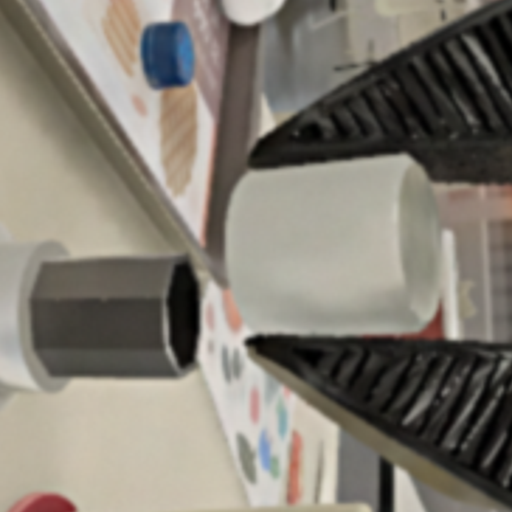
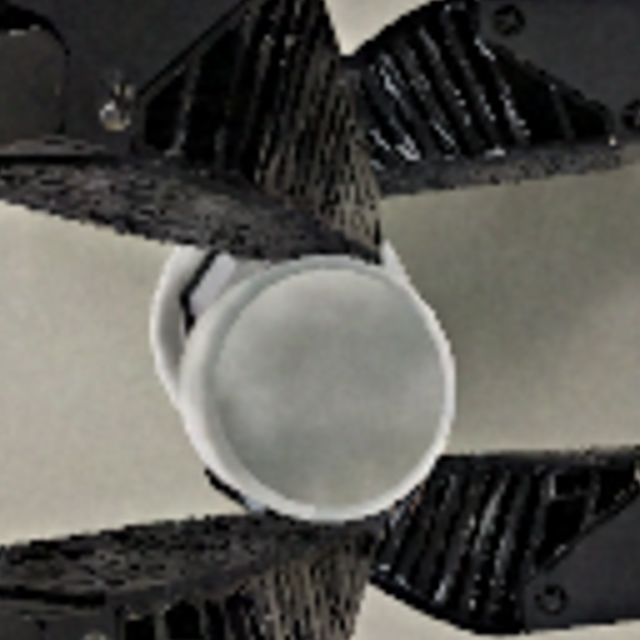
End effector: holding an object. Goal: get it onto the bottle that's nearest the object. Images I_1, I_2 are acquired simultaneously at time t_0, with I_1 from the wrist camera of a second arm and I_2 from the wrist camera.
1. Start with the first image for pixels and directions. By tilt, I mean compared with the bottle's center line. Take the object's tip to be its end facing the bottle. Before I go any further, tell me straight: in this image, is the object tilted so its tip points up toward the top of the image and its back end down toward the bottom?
No
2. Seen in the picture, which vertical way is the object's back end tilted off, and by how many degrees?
Up, 2°
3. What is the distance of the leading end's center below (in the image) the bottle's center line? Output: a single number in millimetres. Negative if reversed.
-10
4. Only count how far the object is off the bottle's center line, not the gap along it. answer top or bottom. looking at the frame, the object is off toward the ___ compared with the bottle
top
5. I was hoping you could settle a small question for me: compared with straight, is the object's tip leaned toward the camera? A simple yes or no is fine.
No
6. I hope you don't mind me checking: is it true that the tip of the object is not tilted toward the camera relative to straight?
Yes
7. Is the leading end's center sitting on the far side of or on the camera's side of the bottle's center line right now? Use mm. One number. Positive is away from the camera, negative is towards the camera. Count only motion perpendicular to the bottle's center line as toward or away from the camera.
-3
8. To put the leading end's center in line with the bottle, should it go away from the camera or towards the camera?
away
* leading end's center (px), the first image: (263, 254)
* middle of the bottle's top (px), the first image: (184, 315)
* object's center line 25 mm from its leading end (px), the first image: (413, 242)
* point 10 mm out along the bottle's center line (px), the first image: (241, 314)
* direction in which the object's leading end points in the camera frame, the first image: [-0.90, 0.08, 0.43]
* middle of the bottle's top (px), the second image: (264, 312)
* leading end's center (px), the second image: (293, 387)
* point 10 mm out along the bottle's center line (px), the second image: (259, 308)
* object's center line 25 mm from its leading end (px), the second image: (329, 388)
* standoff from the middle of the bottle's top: 15 mm
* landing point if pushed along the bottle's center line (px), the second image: (298, 388)
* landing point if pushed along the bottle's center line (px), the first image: (176, 257)
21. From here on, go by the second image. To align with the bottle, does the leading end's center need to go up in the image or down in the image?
up
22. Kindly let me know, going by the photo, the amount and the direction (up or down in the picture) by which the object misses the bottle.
Down, 9 mm
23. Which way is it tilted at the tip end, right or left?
left
